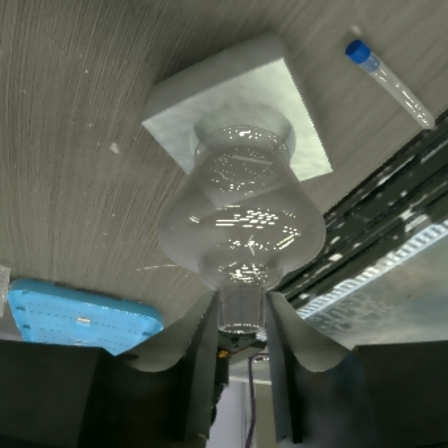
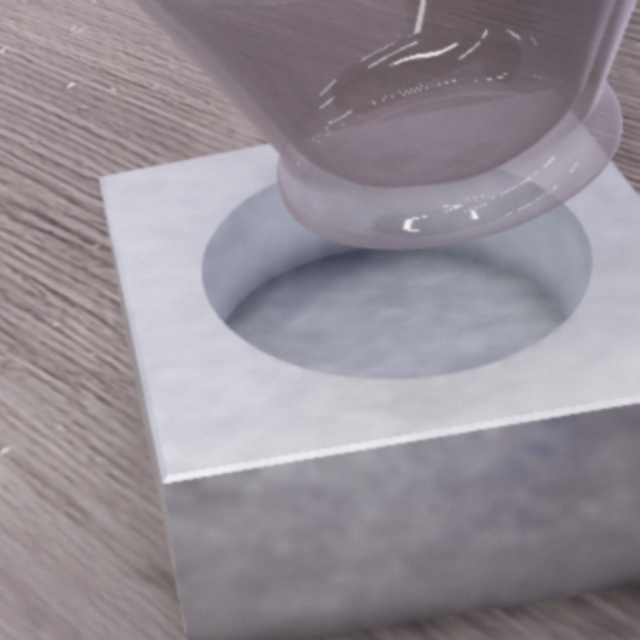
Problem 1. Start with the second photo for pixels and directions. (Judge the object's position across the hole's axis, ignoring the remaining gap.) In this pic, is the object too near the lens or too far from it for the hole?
Too near
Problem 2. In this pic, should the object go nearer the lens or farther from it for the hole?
Farther
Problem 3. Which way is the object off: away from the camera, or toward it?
toward
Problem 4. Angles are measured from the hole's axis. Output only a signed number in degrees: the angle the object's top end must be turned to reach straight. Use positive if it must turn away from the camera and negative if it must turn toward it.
-3
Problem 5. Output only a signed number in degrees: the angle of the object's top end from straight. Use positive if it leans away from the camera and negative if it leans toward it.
3
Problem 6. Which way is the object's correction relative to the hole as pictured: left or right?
Left
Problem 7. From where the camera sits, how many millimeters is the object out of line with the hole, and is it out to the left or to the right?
8.1 mm, to the right
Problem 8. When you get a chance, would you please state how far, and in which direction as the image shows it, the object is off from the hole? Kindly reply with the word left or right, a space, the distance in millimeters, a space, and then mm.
right 8.1 mm
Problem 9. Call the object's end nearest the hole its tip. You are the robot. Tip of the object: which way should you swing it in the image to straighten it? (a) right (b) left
b
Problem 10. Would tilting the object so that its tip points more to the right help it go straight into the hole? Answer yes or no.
no
